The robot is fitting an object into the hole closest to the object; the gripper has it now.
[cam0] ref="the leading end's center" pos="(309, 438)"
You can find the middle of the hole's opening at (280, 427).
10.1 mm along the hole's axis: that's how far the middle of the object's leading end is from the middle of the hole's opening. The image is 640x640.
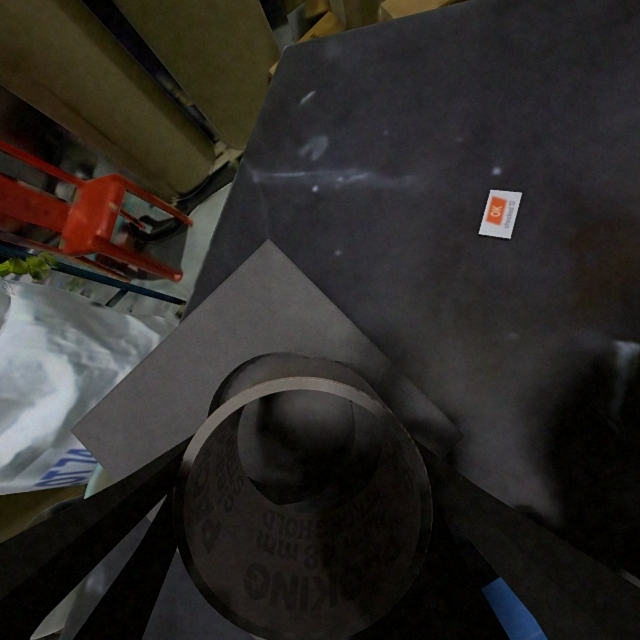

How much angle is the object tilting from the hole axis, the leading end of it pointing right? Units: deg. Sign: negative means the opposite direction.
-1
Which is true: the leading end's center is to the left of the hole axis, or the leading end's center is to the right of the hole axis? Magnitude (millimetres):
Right, 17 mm
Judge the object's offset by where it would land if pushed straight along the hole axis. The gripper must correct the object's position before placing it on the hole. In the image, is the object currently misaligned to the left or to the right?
To the right
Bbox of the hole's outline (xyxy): [206, 352, 355, 504]
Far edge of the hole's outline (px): (259, 501)
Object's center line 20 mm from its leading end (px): (307, 460)
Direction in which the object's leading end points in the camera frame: [0.01, 0.04, 1.00]
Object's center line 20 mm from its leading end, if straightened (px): (307, 459)
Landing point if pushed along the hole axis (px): (310, 430)
